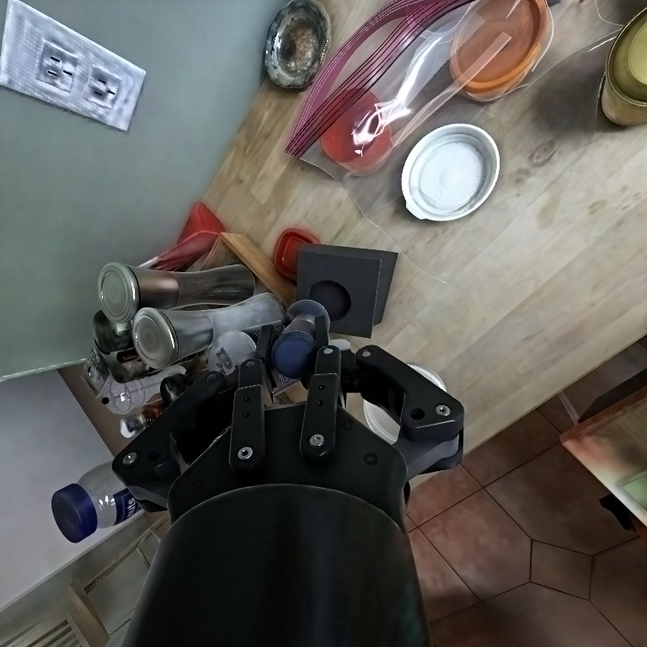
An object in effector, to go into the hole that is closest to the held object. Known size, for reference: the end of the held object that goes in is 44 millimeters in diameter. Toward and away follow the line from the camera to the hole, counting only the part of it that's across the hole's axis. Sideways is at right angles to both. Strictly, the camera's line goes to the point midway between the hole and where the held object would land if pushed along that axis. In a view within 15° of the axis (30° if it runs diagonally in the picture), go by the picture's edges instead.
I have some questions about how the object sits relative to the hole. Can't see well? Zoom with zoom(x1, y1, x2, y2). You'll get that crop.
zoom(180, 190, 470, 480)
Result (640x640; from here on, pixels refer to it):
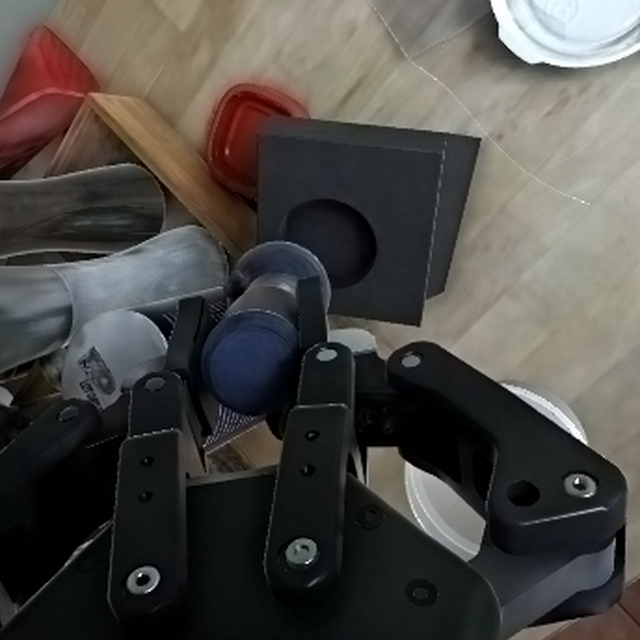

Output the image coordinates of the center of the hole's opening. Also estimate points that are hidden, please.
(326, 245)

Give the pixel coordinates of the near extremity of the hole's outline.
(347, 204)

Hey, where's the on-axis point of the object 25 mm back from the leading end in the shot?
(278, 296)

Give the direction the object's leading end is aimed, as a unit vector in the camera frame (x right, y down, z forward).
[0.00, -0.14, 0.99]

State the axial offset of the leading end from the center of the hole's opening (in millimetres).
40.7

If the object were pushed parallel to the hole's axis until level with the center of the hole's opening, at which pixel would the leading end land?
(301, 247)

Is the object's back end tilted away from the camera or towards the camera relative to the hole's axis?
towards

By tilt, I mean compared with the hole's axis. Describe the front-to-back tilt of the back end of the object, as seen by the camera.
Leaning toward the camera

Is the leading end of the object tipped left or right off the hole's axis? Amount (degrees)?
2° left

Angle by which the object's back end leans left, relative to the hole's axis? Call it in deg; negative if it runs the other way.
-2

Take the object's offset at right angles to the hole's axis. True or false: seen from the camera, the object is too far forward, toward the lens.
False

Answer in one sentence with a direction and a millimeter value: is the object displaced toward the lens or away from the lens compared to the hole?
It is displaced 7.3 mm away from the lens.

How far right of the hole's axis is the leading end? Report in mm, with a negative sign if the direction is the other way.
-10.8

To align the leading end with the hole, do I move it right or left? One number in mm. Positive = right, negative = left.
10.8
